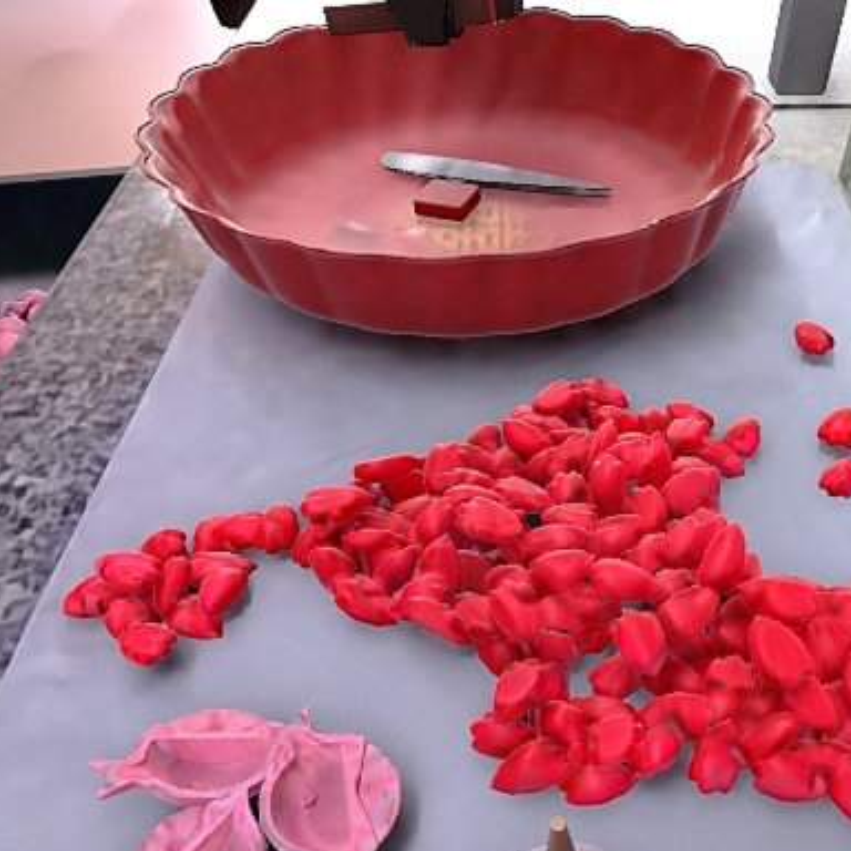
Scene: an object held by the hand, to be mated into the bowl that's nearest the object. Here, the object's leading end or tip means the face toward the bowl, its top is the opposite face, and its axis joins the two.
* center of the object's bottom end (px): (427, 26)
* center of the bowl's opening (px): (463, 104)
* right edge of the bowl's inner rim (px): (753, 90)
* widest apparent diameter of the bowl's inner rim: 615 px
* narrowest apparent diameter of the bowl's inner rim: 245 px
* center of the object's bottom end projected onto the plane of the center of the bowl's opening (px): (437, 98)
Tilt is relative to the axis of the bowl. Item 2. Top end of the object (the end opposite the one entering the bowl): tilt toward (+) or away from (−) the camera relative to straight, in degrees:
-7.6°
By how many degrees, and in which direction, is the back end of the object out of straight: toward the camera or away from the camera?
7.6°, away from the camera
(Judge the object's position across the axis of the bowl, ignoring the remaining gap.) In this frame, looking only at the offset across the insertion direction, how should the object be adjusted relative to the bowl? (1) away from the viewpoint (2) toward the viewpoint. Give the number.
2
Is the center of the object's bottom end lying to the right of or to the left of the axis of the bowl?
left
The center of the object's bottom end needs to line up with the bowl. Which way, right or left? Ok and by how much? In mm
right, 10.5 mm
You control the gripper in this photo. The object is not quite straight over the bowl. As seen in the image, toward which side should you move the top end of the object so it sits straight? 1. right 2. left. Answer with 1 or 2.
1
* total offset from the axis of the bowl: 13.1 mm
